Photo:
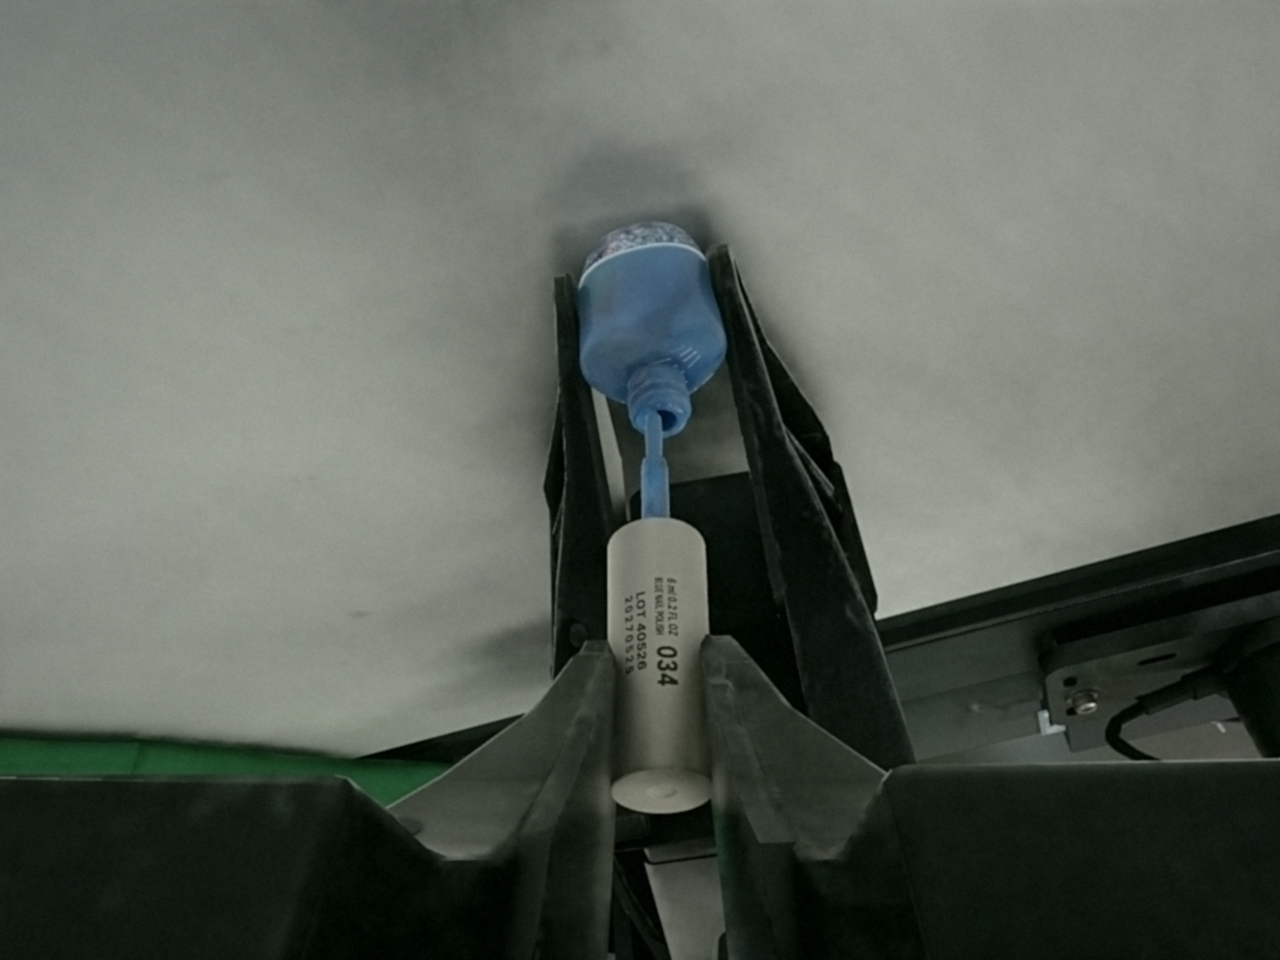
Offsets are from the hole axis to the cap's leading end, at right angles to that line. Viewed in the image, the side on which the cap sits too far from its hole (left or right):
Left
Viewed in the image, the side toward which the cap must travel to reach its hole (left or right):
Right
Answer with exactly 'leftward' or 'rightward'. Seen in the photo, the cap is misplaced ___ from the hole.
leftward
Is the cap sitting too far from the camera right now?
No
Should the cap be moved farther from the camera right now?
Yes
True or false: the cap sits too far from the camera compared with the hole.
False
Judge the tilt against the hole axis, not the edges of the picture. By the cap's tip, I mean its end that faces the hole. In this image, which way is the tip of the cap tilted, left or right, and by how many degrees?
Right, 4 degrees
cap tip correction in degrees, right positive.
-4
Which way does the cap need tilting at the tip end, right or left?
Left
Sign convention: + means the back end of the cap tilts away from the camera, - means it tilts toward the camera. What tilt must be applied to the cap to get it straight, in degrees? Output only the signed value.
+5
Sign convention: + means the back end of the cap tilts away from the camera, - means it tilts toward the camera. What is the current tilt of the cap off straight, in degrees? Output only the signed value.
-5
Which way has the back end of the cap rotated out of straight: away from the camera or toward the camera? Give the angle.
Toward the camera, 5°
